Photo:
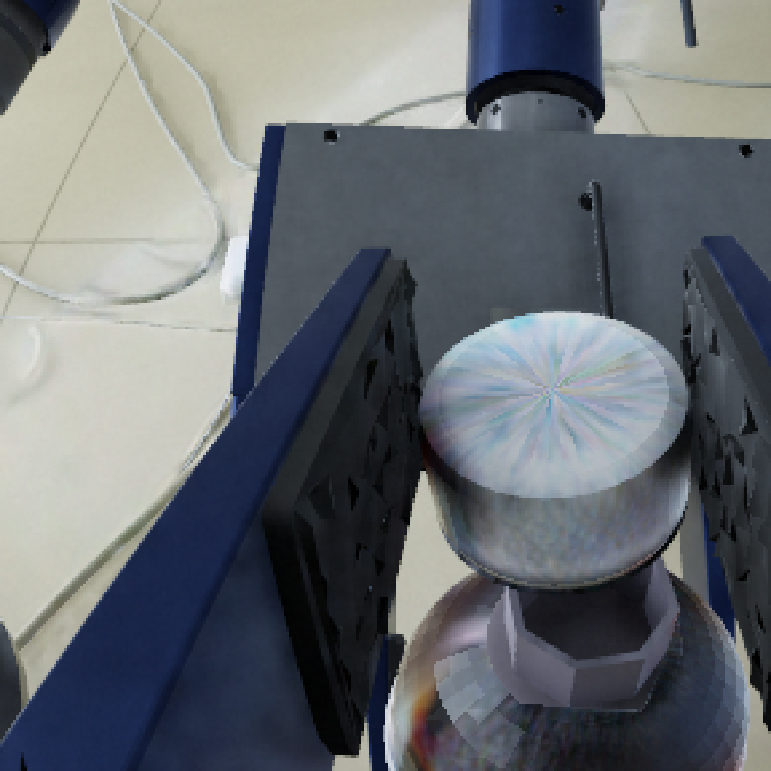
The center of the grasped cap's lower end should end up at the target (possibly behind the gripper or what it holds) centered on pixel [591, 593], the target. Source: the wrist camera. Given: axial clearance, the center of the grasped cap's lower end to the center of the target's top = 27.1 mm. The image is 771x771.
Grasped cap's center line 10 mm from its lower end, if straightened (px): (566, 442)

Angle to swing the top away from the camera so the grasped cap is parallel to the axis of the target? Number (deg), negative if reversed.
-1

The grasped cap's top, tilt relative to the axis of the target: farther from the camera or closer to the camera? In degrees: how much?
1° farther
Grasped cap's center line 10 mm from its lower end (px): (555, 439)
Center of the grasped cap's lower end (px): (561, 491)
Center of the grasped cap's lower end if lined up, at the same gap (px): (611, 489)

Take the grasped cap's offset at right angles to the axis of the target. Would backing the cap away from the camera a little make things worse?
No

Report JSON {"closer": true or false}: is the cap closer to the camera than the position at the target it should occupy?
{"closer": true}
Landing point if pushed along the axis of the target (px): (549, 596)

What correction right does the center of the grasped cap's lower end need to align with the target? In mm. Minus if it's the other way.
6.2

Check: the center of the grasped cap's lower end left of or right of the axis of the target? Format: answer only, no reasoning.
Left

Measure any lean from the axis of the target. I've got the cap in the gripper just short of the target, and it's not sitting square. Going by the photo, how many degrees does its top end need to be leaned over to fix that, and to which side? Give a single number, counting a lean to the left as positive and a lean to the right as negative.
-7°
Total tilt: 8°
